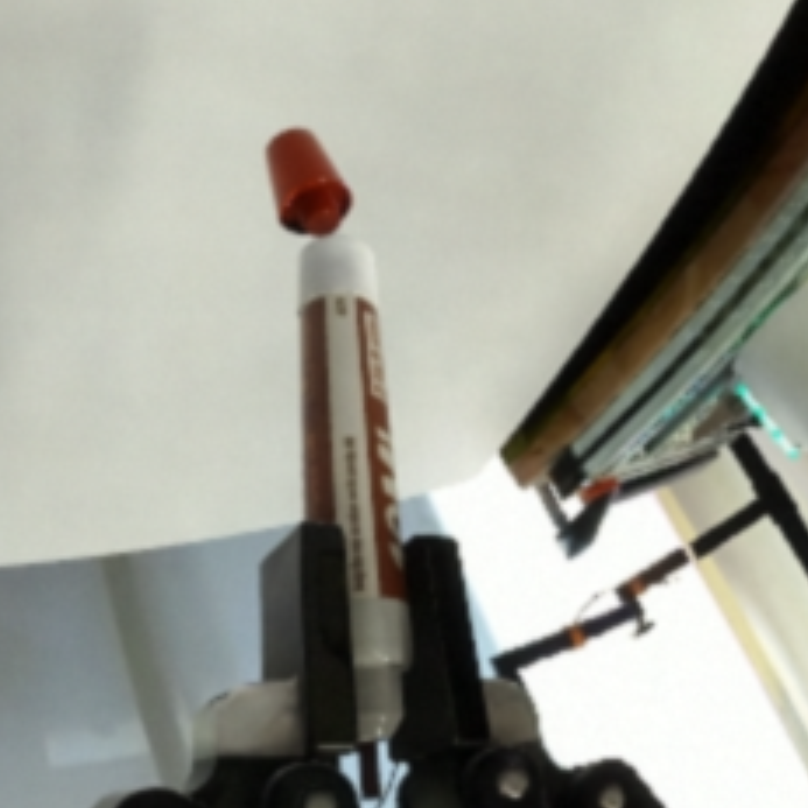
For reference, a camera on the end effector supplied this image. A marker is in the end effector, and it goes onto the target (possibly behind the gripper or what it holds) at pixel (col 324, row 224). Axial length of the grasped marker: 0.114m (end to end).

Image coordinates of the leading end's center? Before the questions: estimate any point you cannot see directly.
(335, 261)
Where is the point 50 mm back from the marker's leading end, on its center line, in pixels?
(346, 454)
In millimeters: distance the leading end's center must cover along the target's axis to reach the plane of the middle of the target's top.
9.1 mm
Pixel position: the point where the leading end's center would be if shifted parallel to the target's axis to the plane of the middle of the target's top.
(323, 233)
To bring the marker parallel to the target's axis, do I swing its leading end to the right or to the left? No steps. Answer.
left
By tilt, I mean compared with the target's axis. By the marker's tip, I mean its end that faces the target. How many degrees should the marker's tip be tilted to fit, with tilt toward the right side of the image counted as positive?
-14.7°
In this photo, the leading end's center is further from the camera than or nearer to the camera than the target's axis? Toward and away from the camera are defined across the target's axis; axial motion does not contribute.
further
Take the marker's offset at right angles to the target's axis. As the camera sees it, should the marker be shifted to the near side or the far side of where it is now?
the near side
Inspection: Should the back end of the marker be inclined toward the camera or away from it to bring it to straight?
The back end should be inclined 7.0° away from the camera.
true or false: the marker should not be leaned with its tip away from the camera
true
